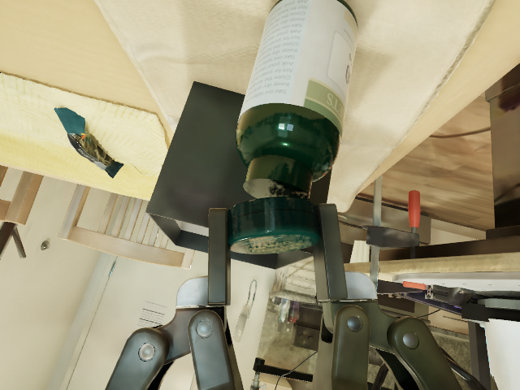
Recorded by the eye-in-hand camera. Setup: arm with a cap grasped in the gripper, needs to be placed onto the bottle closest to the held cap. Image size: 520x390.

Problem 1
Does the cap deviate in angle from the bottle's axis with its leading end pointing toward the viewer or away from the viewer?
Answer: Away
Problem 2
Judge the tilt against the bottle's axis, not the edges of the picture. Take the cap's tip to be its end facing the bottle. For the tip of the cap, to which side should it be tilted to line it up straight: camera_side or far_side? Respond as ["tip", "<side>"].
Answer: ["tip", "camera_side"]
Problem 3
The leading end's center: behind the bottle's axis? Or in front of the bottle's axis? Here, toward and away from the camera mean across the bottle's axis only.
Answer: In front
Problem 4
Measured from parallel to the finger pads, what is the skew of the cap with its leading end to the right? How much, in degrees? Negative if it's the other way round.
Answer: -2
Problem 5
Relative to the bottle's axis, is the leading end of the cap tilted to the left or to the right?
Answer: Left
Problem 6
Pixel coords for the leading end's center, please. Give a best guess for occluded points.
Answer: (270, 212)
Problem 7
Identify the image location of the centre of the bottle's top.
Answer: (275, 193)
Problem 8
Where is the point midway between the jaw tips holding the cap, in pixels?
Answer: (271, 210)
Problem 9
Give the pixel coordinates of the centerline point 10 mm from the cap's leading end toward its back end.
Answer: (272, 235)
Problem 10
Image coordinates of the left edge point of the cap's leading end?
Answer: (224, 215)
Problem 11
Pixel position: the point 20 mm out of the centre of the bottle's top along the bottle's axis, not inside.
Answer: (266, 235)
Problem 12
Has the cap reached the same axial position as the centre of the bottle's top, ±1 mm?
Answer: No
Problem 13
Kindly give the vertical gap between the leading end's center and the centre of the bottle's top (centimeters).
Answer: 1.08 cm
